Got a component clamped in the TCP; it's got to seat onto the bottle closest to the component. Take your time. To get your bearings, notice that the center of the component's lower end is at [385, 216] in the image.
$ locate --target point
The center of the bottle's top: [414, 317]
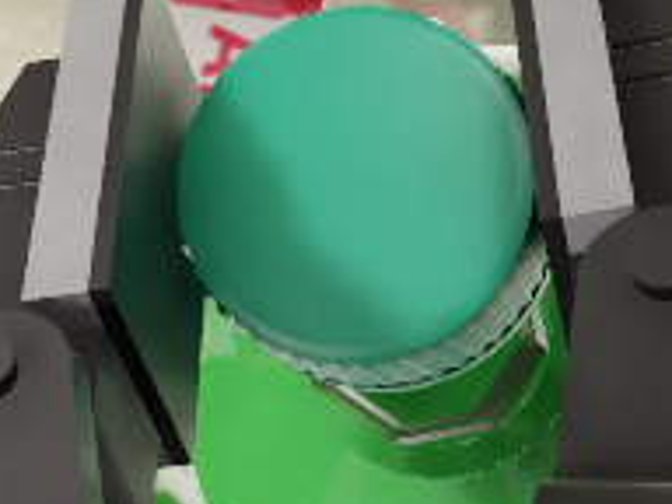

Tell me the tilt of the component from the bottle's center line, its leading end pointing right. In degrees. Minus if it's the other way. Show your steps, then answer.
Leading end at [385, 216]
10 mm back along its center line: [365, 194]
If it were straight, that would be at [364, 198]
The difference has a component of 0.6 px right
At about 11.65 px/mm, that's 0.6 / 11.65 = 0.1 mm
Its rear end leans asin(0.1 / 10) = 1° that way, so its leading end points left
So: -1

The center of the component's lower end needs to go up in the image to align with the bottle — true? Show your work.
Leading end at [385, 216], bottle at [414, 317]
Gap along the axis ≈ 31.0 mm
Pushed straight on, it lands at [437, 260]
Its miss has a component of 56.3 px up in the image
Scale that way ≈ 9.46 px/mm
Offset = 56.3 / 9.46 = 6.0 mm
So: No

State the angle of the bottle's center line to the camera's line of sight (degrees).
11

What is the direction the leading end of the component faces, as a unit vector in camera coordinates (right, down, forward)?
[0.20, 0.20, 0.96]

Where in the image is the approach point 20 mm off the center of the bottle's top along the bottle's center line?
[379, 296]
